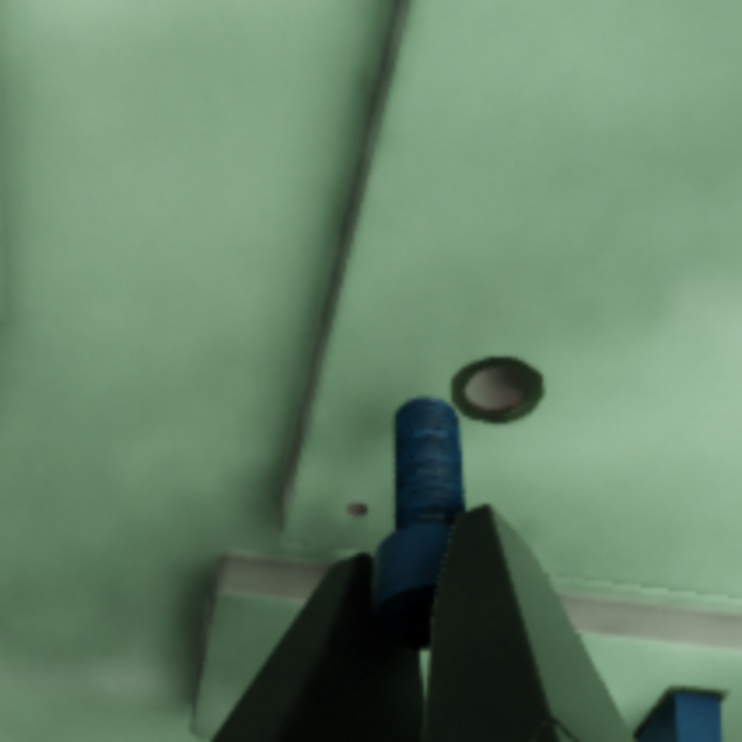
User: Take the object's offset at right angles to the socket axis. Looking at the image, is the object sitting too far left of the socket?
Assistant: Yes
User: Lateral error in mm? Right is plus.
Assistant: -9.3 mm
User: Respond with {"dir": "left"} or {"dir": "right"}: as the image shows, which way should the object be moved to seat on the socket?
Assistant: {"dir": "right"}
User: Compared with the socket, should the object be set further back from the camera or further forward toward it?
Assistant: Further back
